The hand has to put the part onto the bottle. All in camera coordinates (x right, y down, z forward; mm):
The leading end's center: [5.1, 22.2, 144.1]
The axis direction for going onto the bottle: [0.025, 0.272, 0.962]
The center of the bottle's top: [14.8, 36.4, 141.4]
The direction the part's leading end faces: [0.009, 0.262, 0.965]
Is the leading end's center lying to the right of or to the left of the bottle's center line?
left

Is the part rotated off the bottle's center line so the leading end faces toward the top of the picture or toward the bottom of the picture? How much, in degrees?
up, 0.7°

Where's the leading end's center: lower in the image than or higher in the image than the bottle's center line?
higher

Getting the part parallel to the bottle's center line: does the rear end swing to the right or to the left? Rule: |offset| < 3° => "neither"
neither
